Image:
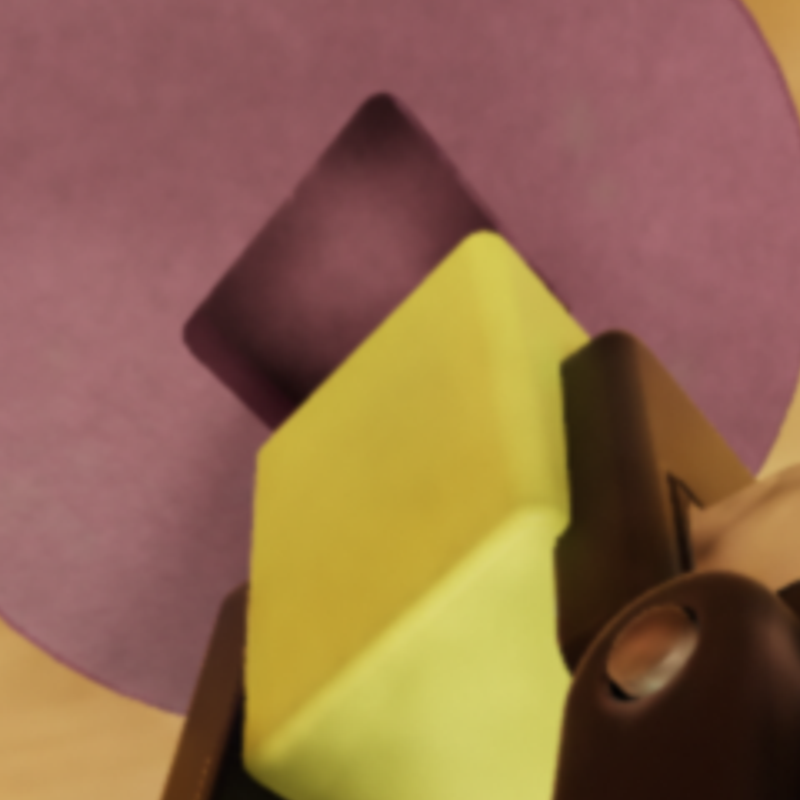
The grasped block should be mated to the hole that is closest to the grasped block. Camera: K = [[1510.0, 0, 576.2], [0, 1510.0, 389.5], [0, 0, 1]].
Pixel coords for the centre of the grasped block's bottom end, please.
(474, 447)
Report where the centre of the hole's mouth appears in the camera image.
(384, 323)
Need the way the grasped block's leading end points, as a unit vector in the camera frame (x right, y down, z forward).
[-0.13, -0.56, 0.82]
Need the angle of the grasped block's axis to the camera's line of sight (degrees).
37
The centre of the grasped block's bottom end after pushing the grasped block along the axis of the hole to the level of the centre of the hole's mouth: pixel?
(415, 354)
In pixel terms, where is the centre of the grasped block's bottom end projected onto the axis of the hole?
(438, 411)
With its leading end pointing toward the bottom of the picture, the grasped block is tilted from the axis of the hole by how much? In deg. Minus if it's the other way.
-12
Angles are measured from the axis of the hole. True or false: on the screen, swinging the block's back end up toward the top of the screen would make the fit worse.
False
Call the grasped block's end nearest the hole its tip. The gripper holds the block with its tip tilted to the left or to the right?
The tip is tilted to the right.
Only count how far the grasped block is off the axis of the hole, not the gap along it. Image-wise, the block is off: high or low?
Low
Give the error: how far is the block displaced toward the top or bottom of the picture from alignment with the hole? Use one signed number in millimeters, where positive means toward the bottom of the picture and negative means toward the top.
+3.6 mm
